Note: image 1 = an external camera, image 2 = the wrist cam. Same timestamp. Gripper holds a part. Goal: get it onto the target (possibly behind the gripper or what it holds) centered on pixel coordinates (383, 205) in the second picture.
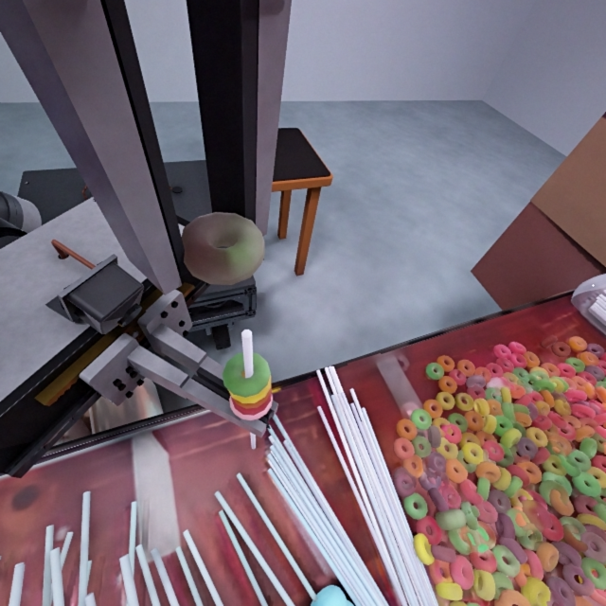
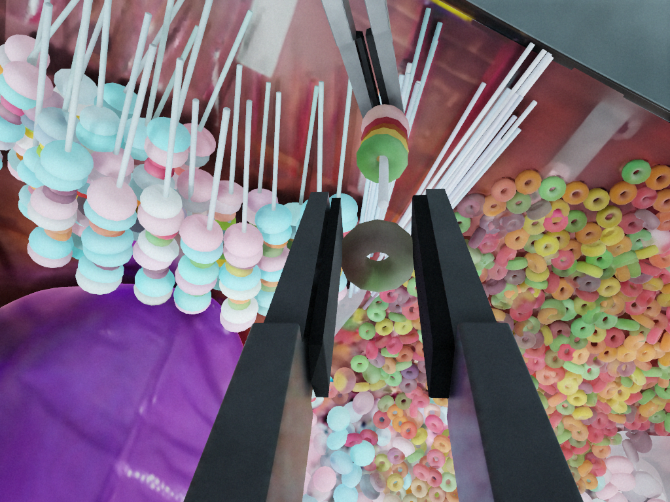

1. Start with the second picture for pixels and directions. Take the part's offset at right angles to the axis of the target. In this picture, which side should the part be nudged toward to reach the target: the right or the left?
It should be nudged toward the right.

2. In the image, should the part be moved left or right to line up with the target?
Right

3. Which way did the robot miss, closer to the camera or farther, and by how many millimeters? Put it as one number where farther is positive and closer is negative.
-5.1 mm
